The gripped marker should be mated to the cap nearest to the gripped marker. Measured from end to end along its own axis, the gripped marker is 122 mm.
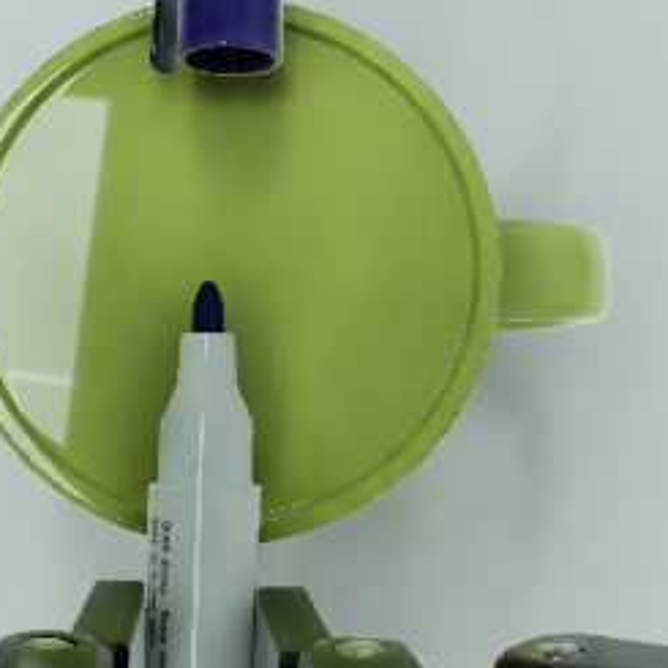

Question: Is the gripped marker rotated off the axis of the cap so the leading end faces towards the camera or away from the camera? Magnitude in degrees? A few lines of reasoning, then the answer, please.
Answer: If it were straight, the gripped marker would be seen about 85° from end-on
It's seen about 84° from end-on
Its rear end leans 85 - 84 = 1° towards the camera, so its leading end points away from the camera
Answer: 1 degree away
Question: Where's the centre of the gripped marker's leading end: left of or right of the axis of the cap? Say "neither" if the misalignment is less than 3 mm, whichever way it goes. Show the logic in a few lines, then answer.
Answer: Leading end at (208, 279), cap at (229, 60)
Gap along the axis ≈ 31.6 mm
Pushed straight in, it lands at (217, 60)
Its miss has a component of 12.3 px left
Scale that way ≈ 6.9 px/mm
Offset = 12.3 / 6.9 = 1.8 mm
Answer: neither
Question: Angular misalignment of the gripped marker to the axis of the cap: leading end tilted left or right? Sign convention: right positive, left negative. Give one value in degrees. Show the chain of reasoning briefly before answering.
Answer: Leading end at (208, 279)
50 mm back along its center line: (200, 636)
If it were straight, that would be at (189, 634)
The difference has a component of 11.0 px right
At about 7.34 px/mm, that's 11.0 / 7.34 = 1.5 mm
Its rear end leans asin(1.5 / 50) = 2° that way, so its leading end points left
Answer: -2
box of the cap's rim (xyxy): [184, 46, 274, 74]
